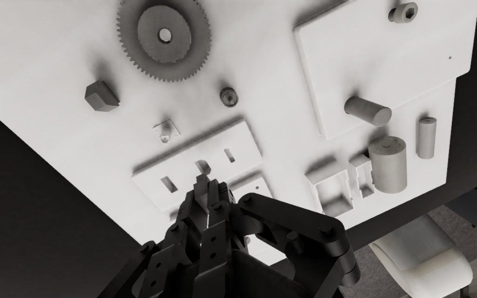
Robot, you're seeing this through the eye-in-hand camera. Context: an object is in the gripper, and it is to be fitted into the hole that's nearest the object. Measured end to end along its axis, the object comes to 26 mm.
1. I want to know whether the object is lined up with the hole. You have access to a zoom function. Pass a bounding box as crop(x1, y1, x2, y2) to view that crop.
crop(140, 130, 240, 230)
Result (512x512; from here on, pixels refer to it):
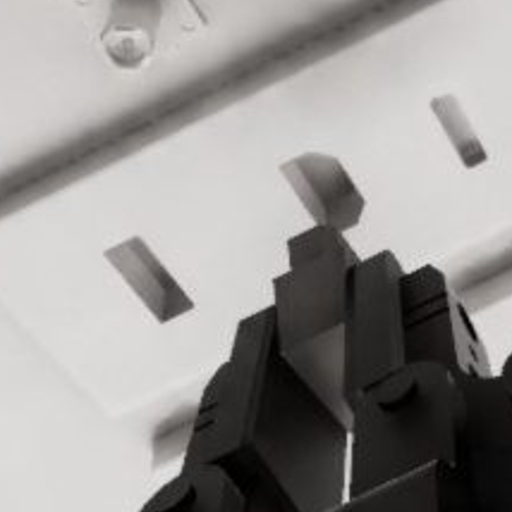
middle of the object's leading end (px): [333, 261]
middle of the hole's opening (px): [326, 192]
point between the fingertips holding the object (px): [347, 355]
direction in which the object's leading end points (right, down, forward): [-0.24, -0.54, 0.81]
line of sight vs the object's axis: 41°
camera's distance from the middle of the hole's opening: 20.6 cm
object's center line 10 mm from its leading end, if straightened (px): [336, 298]
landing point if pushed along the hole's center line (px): [326, 184]
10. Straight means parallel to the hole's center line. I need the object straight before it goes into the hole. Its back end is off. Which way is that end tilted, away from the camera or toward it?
Away from the camera.
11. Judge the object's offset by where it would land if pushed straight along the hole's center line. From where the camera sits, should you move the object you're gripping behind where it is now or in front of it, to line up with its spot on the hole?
Behind
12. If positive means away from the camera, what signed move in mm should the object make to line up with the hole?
+2 mm
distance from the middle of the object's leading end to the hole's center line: 0.002 m
